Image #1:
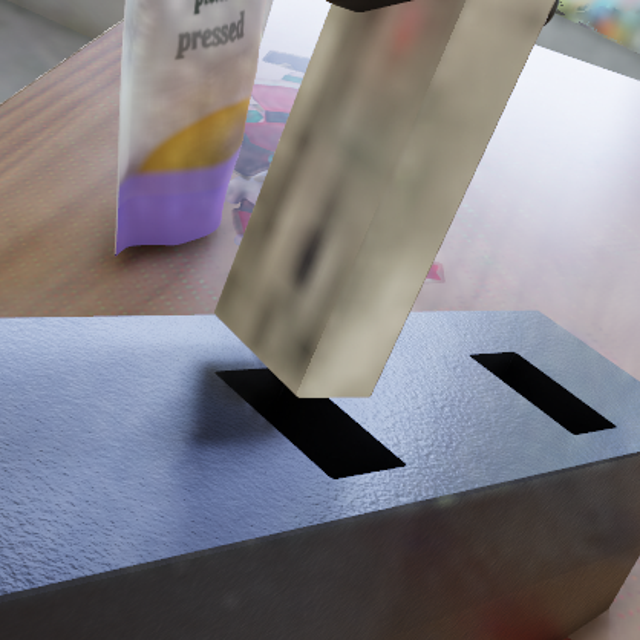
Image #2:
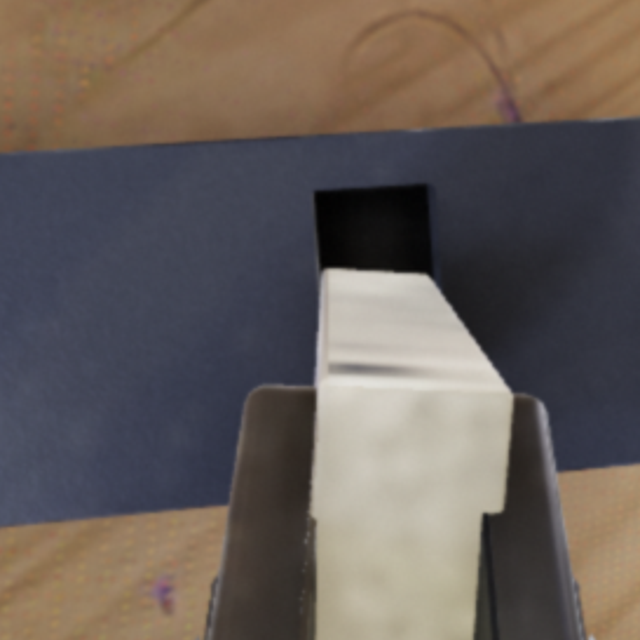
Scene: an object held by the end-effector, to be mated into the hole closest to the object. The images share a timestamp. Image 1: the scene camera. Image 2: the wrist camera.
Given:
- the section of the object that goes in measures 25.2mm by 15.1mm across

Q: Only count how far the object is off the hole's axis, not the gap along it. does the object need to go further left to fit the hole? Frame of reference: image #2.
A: no

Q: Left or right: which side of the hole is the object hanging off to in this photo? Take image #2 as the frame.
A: left

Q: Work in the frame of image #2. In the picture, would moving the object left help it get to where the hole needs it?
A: No

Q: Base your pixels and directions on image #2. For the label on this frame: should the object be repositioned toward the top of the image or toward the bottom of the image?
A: Top

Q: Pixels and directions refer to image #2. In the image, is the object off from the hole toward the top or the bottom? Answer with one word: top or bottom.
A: bottom

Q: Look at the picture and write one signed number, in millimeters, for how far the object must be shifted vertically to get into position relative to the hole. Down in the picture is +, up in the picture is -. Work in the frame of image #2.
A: -10.1 mm

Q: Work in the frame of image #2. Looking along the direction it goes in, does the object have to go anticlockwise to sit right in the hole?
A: Yes
